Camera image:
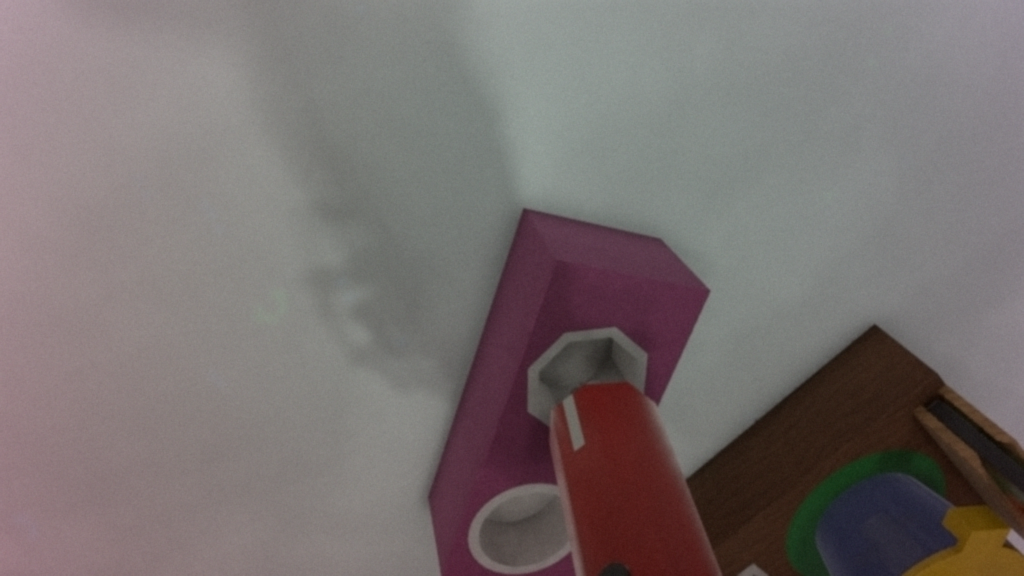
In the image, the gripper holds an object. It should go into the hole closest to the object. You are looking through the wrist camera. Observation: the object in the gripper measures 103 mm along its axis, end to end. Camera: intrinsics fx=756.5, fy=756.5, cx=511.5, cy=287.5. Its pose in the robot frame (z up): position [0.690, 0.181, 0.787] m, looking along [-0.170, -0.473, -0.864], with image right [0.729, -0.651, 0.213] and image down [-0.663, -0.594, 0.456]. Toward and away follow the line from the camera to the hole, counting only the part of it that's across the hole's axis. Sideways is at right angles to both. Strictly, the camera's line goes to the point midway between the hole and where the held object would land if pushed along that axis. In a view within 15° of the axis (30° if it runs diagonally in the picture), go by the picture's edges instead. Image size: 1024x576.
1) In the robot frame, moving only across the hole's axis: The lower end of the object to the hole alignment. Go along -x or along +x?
+x
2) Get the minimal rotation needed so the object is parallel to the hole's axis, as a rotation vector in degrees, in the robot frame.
[0, 8, 0]
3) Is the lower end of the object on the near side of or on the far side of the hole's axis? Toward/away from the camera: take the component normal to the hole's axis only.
Far side
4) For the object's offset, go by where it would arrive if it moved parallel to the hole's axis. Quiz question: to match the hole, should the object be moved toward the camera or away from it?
Toward it
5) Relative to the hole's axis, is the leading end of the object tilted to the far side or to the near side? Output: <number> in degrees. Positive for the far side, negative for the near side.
-2
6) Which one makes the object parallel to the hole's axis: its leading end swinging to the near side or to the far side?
Far side
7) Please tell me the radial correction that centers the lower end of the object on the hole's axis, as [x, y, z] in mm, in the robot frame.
[0.7, 2.9, 0.0]
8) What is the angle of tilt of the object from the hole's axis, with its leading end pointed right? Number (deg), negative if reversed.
+8
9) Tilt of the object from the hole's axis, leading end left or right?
Right
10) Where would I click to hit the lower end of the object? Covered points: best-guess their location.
[592, 392]
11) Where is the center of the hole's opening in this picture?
[587, 382]
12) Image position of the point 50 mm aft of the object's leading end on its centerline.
[626, 507]
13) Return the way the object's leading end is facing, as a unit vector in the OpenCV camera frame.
[-0.10, -0.55, 0.83]
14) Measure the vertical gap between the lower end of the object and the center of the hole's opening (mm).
2.0 mm
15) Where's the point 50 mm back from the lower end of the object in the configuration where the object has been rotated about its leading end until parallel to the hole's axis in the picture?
[646, 493]
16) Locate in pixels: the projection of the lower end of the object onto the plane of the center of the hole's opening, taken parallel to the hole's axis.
[591, 388]
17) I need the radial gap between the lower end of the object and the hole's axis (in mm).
3.0 mm
